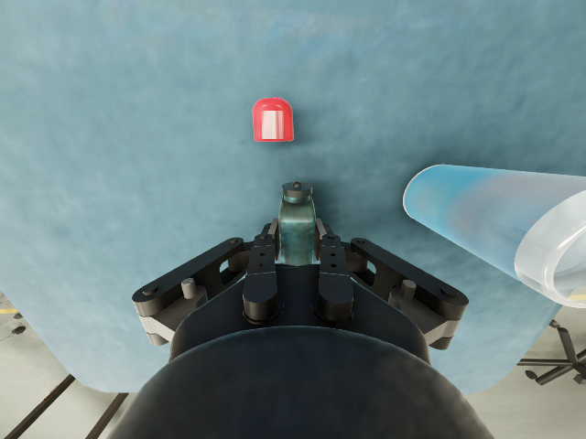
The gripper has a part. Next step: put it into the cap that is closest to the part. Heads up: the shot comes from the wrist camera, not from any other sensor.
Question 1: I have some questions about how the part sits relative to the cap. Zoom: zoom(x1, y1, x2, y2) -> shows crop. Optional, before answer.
zoom(200, 120, 380, 300)
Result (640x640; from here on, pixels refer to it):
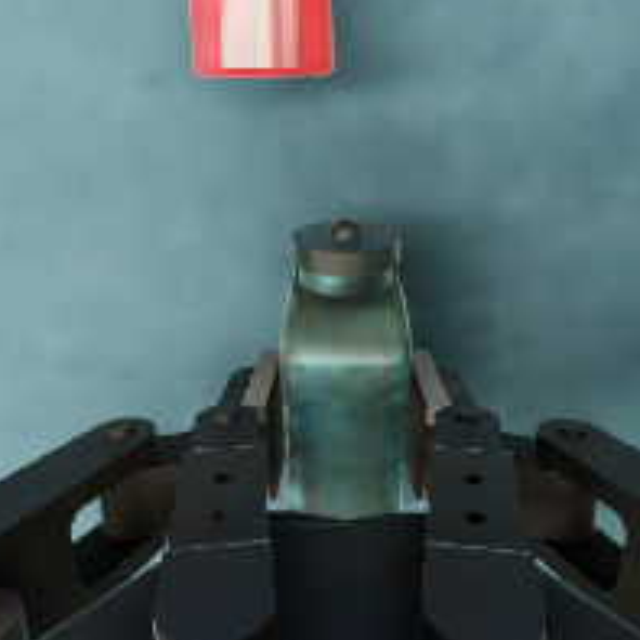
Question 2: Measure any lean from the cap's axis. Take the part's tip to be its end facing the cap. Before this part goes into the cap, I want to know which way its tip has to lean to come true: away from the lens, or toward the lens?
Away from the lens
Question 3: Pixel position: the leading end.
[346, 217]
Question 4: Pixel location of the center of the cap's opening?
[265, 75]
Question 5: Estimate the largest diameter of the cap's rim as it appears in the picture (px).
119 px
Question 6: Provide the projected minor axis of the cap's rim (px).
2 px
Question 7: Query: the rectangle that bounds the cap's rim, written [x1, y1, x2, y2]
[204, 74, 323, 77]
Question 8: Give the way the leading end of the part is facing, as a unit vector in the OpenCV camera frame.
[-0.01, -0.88, -0.47]
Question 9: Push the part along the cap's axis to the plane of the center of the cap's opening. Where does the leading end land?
[345, 75]
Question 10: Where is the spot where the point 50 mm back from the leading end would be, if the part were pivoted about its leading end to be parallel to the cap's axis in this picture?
[347, 418]
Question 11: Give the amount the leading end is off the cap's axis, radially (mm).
18 mm
